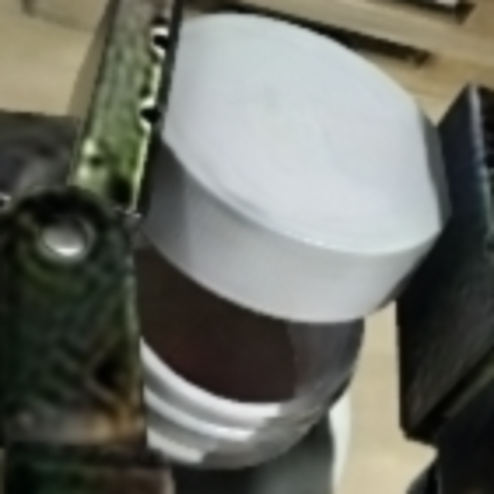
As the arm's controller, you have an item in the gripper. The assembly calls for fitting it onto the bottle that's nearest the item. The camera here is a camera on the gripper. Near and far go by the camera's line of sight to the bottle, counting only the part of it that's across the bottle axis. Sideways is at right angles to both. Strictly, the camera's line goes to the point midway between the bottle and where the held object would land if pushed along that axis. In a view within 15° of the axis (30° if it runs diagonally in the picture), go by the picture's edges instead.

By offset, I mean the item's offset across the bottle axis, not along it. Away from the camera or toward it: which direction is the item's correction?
Toward the camera.
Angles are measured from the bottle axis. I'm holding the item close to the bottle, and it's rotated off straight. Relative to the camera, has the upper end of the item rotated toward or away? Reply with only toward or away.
away
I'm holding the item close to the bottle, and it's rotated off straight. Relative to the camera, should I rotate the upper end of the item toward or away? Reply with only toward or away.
toward
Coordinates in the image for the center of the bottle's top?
[238, 280]
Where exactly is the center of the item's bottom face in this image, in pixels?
[264, 190]
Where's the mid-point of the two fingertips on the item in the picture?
[296, 79]
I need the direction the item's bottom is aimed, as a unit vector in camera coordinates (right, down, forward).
[-0.38, 0.76, 0.54]
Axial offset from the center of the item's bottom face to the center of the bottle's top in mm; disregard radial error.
11.1 mm
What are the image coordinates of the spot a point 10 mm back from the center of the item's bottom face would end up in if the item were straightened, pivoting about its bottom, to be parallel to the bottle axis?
[299, 143]
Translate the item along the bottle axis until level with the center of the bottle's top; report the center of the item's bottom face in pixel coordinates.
[230, 238]
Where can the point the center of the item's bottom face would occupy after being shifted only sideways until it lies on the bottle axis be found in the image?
[274, 234]
